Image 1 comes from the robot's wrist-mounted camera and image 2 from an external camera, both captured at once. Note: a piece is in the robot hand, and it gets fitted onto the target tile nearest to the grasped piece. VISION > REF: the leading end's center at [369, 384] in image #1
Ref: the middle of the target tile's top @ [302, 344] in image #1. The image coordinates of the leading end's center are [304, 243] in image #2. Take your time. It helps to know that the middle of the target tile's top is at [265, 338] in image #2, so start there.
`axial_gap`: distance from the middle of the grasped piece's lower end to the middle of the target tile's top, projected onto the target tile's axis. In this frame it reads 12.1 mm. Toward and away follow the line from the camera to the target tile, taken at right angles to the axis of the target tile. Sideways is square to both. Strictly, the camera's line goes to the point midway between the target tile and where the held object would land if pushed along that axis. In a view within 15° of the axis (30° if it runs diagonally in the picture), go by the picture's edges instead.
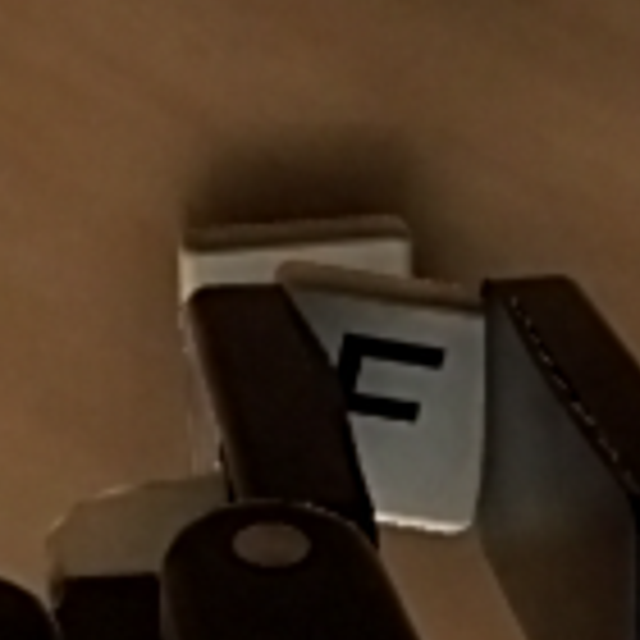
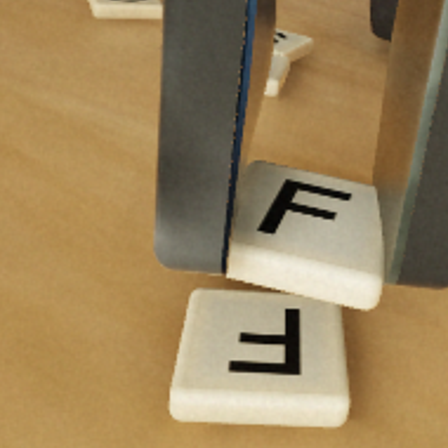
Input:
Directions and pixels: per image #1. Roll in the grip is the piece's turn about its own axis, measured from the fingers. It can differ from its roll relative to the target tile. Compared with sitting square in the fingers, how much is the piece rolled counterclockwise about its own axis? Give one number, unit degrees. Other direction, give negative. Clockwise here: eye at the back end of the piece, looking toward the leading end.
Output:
-12.4
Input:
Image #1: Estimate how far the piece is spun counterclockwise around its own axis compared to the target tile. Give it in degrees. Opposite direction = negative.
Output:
-14.6
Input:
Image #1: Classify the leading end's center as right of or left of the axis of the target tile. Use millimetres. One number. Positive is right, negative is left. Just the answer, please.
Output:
3.6
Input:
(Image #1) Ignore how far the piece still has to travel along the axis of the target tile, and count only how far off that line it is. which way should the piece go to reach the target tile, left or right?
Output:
left
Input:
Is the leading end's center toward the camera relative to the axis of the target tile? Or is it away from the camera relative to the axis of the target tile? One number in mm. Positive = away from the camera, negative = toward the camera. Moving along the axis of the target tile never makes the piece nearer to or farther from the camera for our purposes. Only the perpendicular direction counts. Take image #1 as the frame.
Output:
-0.5
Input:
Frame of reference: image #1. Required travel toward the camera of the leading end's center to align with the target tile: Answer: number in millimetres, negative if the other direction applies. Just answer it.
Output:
-0.5
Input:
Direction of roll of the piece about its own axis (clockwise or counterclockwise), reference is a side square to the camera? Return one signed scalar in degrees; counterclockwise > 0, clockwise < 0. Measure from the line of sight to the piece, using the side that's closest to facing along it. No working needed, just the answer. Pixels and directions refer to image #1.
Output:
-35.4
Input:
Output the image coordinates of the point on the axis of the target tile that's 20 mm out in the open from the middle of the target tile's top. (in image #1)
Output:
[346, 453]
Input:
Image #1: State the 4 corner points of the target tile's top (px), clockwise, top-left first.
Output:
[180, 243], [415, 226], [420, 443], [191, 460]
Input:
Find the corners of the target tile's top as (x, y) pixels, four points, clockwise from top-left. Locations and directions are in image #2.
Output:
[191, 282], [342, 292], [353, 404], [166, 396]
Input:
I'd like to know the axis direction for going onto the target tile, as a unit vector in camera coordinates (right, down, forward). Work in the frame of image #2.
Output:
[-0.14, 0.89, 0.44]
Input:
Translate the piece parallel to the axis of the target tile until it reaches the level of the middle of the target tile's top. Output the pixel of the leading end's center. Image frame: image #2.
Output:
[293, 330]
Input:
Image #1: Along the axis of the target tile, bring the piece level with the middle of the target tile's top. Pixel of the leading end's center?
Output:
[340, 322]
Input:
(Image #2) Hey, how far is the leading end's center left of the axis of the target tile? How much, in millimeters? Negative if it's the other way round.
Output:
-3.1
